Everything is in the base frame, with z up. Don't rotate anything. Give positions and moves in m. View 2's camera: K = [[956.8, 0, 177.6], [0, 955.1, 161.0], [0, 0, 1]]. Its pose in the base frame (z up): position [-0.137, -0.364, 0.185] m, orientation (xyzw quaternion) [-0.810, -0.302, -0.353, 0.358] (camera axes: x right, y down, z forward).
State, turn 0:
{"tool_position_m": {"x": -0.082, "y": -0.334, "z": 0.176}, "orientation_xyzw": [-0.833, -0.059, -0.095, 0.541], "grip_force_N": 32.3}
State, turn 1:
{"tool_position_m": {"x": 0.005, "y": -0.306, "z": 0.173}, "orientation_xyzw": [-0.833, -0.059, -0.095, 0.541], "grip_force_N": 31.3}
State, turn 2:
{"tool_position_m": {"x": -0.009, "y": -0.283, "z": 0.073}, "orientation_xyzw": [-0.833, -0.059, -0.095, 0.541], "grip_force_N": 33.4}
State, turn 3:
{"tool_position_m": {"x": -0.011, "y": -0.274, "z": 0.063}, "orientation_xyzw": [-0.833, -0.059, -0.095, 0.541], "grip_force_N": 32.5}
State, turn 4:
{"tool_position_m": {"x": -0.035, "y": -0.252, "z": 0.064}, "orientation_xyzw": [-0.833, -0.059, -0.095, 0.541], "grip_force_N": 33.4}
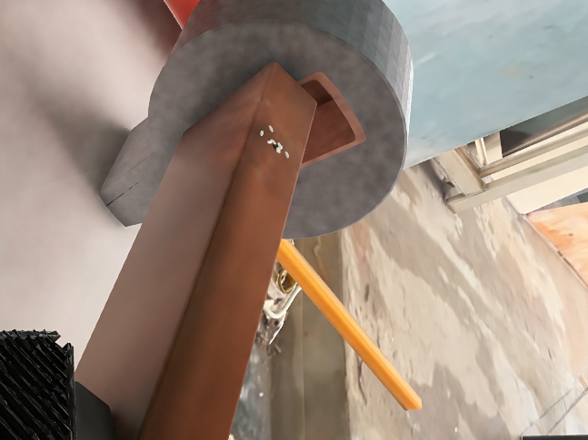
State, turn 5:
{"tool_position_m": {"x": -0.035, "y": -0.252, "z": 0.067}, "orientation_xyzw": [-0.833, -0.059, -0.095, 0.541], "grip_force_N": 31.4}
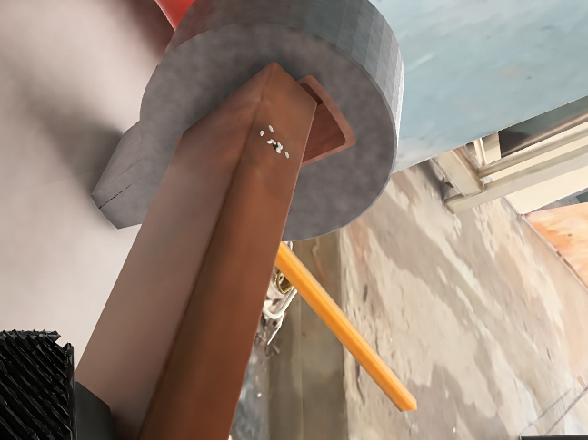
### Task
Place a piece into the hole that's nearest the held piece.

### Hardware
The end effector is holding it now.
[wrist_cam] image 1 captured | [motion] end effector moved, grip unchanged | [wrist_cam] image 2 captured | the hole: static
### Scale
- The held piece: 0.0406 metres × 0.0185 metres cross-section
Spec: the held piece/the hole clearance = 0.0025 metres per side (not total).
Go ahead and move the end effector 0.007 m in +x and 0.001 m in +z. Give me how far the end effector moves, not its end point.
{"x": 0.007, "y": 0.000, "z": 0.001}
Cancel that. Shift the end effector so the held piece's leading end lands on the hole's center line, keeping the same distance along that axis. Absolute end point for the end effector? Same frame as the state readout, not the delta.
{"x": -0.025, "y": -0.252, "z": 0.066}
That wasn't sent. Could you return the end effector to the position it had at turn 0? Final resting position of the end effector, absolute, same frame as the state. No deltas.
{"x": -0.082, "y": -0.334, "z": 0.176}
